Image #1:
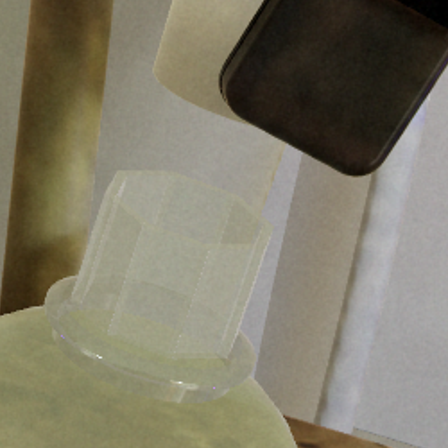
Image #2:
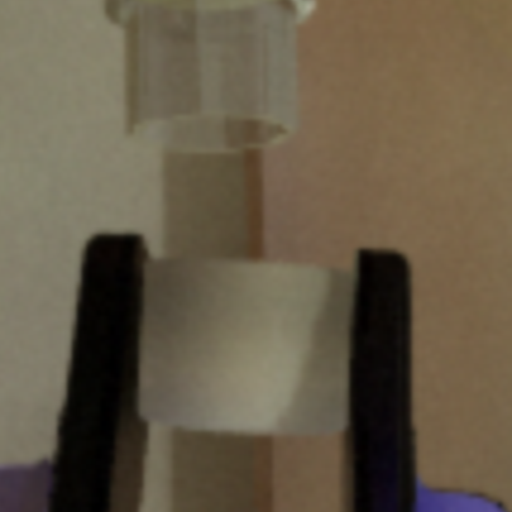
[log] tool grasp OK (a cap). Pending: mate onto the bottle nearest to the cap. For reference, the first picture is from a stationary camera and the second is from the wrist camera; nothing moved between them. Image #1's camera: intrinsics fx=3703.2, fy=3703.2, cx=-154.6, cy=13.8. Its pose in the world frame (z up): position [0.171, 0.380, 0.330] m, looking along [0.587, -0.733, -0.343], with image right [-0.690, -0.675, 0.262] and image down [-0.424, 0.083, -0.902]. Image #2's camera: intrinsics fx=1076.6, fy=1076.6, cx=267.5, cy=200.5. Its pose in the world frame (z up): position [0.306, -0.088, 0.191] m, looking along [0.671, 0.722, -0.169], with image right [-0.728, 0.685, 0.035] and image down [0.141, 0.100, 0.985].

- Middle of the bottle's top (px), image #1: x=190, y=209
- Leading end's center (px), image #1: x=261, y=99
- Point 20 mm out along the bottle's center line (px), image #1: x=237, y=67
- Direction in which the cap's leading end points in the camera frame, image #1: [-0.23, 0.94, 0.26]
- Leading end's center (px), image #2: x=251, y=269
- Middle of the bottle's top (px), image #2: x=212, y=133
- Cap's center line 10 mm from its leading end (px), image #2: x=246, y=349
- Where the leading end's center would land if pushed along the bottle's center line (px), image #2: x=247, y=127
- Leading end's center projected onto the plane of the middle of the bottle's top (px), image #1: x=217, y=230
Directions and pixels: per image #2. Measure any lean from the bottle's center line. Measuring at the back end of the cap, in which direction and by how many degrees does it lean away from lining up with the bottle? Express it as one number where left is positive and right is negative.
+5.3°
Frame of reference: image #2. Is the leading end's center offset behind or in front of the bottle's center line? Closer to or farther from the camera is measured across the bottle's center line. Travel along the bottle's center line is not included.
In front
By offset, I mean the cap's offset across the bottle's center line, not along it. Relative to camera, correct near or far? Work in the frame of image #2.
Far
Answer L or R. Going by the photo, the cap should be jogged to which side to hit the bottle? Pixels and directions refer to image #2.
L
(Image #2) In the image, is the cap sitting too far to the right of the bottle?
Yes
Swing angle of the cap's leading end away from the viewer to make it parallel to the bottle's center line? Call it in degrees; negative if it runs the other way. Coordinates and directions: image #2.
1.9
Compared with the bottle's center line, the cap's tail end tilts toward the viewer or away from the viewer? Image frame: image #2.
Away
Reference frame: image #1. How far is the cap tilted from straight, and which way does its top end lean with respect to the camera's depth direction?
4.8 degrees, top end away from the camera
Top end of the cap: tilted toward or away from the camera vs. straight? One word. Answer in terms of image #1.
away
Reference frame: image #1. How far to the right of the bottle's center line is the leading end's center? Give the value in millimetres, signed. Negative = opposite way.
4
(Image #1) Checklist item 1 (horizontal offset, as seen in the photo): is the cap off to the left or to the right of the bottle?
Right
